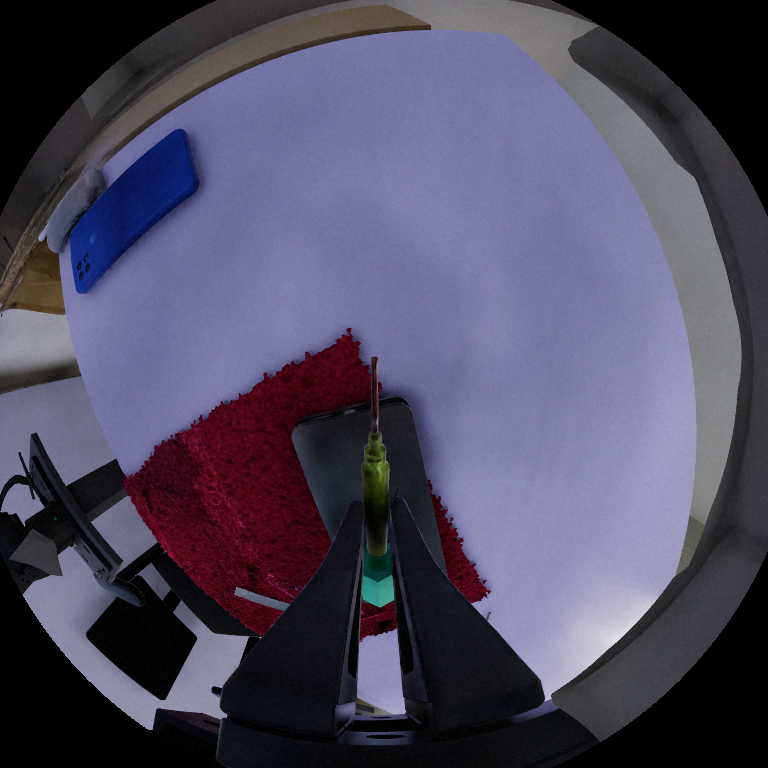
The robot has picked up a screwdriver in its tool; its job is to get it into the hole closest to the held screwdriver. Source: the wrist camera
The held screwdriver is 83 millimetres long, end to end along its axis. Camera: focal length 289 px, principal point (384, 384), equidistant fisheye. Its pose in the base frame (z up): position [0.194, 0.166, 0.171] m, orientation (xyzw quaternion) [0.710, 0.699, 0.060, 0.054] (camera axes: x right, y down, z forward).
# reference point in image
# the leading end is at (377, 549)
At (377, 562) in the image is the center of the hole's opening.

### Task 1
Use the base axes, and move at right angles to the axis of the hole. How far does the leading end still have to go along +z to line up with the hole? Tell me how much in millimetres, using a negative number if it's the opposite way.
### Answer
0.7
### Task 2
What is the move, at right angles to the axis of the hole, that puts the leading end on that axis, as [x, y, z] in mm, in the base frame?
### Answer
[0.3, -0.3, 0.7]
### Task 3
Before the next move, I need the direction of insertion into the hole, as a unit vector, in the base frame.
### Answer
[0.93, 0.00, -0.36]
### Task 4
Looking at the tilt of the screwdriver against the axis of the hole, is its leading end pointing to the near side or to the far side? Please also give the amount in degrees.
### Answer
near side, 6.1 degrees
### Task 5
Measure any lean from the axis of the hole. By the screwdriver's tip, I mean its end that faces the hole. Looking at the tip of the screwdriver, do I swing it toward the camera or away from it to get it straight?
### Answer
Away
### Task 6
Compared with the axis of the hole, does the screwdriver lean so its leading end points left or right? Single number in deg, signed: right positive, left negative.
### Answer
-1.2
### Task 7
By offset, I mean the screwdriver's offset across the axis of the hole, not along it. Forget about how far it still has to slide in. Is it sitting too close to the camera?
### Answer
No
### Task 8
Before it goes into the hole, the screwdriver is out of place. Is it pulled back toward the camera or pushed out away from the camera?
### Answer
Pushed out
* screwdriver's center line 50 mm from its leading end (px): (375, 459)
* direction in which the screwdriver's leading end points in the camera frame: [0.00, 0.91, 0.41]
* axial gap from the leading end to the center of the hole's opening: 11.7 mm
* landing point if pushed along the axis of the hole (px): (377, 560)
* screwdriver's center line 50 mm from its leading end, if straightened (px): (372, 471)
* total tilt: 6.2 degrees
